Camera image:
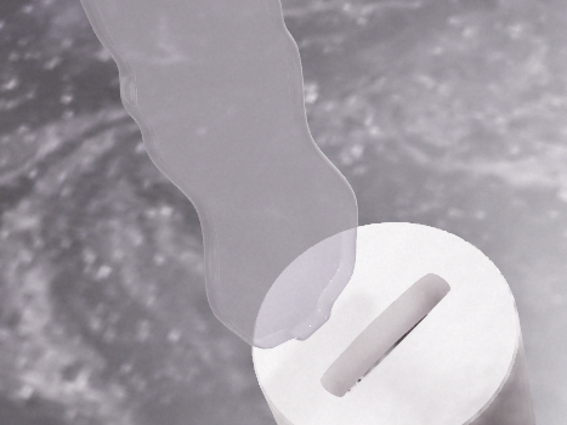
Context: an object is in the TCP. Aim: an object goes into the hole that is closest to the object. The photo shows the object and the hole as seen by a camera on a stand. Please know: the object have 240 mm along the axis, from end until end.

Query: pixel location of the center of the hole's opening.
[385, 333]
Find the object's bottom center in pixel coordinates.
[313, 330]
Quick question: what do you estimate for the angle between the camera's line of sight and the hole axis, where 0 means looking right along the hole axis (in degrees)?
32
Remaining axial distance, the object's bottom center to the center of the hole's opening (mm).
1.2 mm
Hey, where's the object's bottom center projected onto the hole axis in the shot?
[383, 329]
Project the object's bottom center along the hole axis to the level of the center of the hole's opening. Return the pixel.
[314, 334]
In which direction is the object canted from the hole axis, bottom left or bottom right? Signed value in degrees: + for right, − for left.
1
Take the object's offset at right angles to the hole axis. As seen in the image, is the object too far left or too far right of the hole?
Too far left
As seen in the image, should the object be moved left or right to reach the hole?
Right
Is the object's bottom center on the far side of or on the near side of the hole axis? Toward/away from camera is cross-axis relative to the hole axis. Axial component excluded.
far side
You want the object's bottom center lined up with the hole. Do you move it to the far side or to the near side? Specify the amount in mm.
3.7 mm to the near side
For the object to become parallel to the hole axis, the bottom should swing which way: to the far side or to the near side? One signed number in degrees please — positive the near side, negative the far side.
-11
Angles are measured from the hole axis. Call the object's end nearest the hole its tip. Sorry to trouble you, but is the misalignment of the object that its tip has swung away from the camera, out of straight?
No
